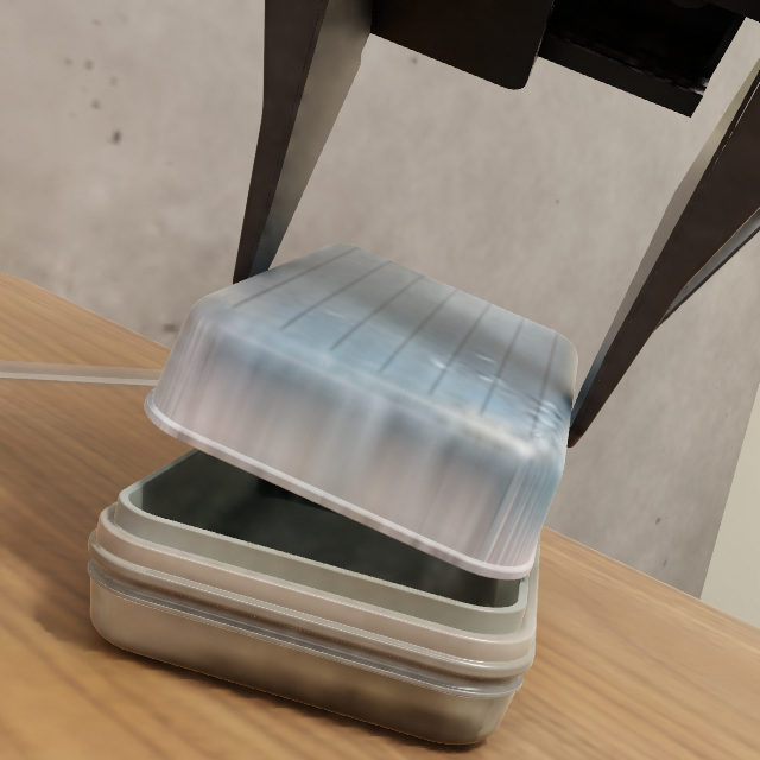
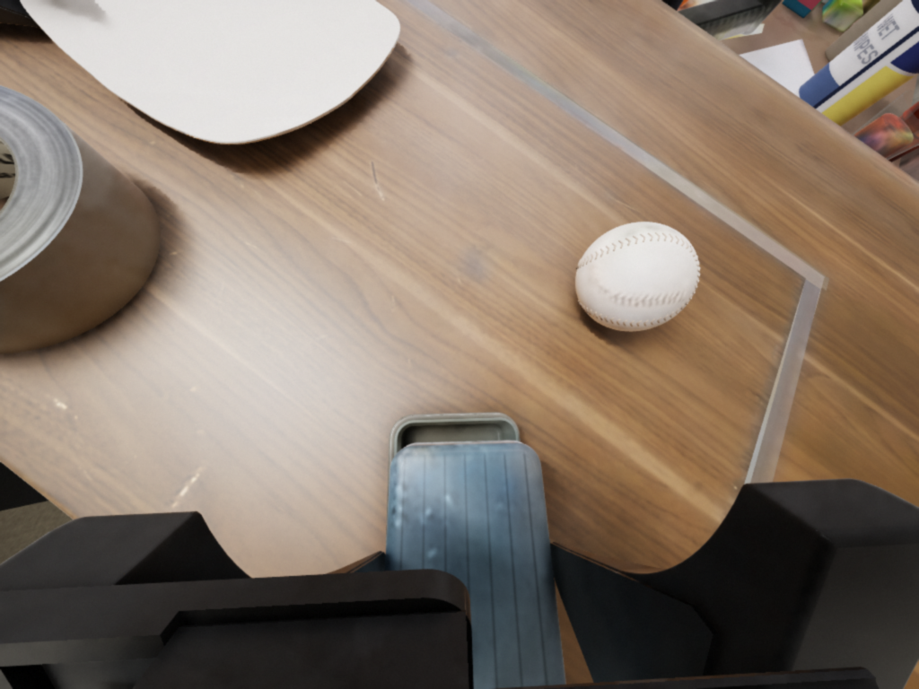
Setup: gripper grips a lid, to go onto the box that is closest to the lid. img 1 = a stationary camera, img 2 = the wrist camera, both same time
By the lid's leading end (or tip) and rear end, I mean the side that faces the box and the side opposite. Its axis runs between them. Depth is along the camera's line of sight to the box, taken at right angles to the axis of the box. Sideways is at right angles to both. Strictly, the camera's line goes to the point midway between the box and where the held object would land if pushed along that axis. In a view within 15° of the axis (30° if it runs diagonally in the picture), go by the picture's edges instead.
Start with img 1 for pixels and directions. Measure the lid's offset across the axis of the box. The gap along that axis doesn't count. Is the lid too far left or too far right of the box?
right

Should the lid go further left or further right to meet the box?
left

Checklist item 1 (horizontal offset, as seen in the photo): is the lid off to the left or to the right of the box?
Right

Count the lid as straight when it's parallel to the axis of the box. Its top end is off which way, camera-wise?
Toward the camera.

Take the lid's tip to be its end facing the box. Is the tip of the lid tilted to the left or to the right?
The tip is tilted to the left.

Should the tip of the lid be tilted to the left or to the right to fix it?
The tip should be tilted to the right.

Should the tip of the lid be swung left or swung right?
It should be swung right.

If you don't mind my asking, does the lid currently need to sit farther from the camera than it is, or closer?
closer
